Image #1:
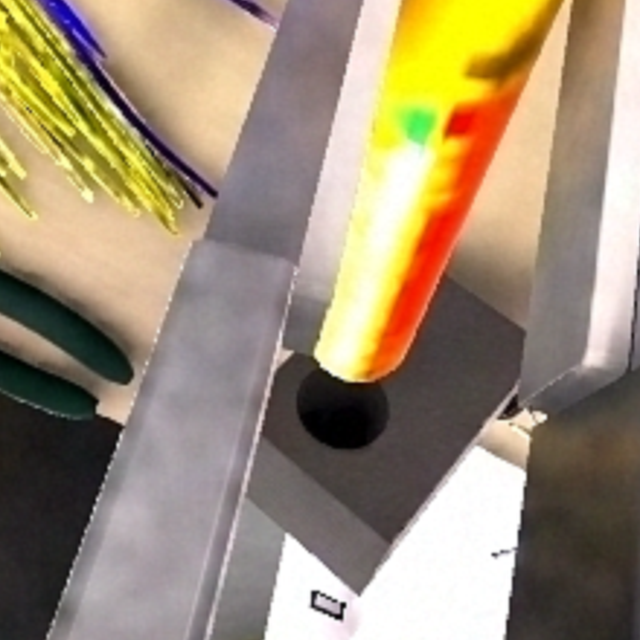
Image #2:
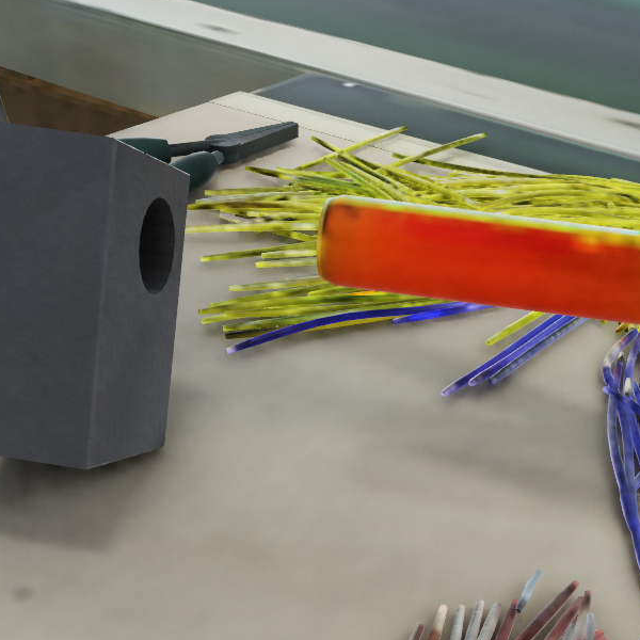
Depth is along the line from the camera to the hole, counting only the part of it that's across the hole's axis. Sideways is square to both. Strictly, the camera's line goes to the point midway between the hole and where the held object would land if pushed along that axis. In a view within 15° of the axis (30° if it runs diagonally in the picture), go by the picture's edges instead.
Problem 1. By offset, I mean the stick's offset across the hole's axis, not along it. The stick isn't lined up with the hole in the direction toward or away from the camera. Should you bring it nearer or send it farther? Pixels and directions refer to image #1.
Farther
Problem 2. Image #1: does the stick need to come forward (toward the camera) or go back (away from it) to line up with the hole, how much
back, 6 mm
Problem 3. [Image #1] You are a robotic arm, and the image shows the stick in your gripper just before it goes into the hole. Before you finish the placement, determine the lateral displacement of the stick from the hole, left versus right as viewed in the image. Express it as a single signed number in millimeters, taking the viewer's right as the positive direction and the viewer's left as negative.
-2 mm
